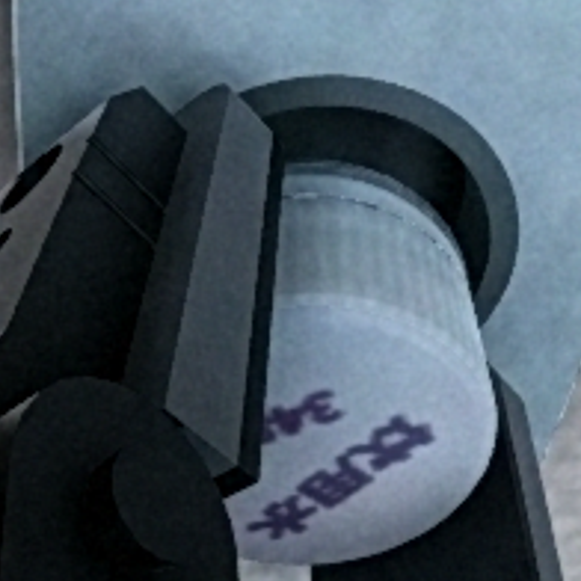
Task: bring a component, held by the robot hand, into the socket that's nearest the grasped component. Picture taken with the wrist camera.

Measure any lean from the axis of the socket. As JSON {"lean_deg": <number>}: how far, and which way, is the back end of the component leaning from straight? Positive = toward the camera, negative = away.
{"lean_deg": 2.2}
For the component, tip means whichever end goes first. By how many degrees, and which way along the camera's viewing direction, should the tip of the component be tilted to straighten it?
2.2° toward the camera
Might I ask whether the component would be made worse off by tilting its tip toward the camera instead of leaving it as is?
No
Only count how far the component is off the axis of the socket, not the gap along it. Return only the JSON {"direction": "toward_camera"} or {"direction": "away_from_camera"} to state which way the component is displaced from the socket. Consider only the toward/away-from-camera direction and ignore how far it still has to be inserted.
{"direction": "away_from_camera"}
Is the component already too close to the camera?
No
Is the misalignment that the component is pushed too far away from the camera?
Yes
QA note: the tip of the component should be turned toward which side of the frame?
Left
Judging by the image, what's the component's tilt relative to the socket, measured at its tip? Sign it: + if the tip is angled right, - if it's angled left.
2.5°
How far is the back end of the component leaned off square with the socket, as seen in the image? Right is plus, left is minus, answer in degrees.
-2.5°
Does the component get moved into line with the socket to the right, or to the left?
right
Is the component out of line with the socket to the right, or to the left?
left
